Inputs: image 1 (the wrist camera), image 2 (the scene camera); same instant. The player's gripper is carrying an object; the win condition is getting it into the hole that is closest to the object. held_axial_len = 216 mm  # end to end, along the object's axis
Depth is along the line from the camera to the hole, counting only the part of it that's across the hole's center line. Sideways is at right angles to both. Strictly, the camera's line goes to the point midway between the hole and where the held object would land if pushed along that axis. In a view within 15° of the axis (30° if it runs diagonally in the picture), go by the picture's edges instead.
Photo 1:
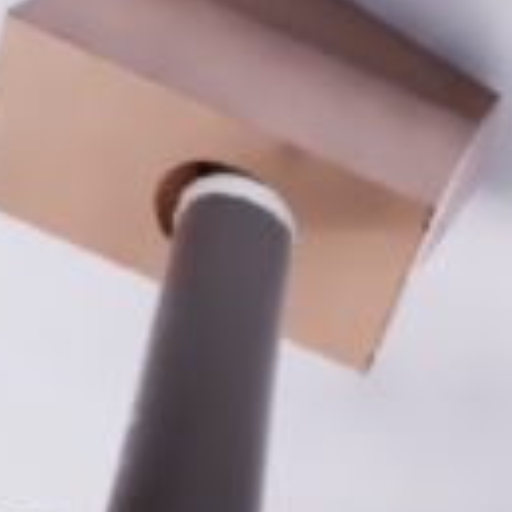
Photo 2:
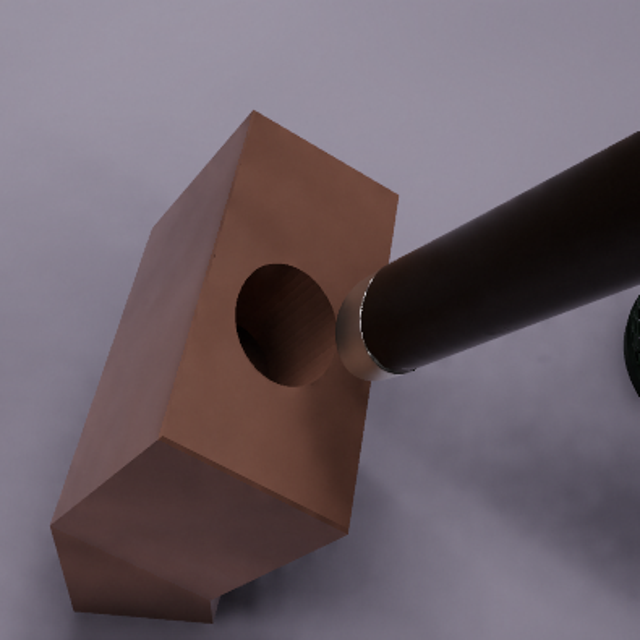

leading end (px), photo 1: (239, 212)
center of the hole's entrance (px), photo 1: (224, 221)
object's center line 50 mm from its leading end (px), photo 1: (209, 372)
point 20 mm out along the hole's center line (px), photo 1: (187, 266)
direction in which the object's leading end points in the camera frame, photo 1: [-0.06, -0.55, 0.84]
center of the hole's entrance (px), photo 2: (287, 323)
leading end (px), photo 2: (367, 331)
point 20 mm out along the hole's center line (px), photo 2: (357, 266)
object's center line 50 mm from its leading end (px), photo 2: (607, 222)
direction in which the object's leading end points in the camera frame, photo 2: [-0.36, 0.28, 0.89]
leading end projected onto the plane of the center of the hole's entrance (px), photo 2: (325, 362)
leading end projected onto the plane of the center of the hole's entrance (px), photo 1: (260, 187)
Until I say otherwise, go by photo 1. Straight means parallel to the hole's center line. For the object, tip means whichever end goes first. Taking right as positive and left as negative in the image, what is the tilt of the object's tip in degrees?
-12°
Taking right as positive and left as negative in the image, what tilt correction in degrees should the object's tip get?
12°
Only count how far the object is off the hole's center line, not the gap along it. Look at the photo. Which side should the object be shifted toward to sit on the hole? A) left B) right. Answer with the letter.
A
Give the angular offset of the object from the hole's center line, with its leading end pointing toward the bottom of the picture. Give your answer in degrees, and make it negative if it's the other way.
-5
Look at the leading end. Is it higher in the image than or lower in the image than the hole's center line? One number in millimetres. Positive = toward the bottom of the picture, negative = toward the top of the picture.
-6.6
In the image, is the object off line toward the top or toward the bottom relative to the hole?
Toward the top
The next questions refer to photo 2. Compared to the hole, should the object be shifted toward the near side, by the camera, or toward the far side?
Toward the near side, 1.4 mm.
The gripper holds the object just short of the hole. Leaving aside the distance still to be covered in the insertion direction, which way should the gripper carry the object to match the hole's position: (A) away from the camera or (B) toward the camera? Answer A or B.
B
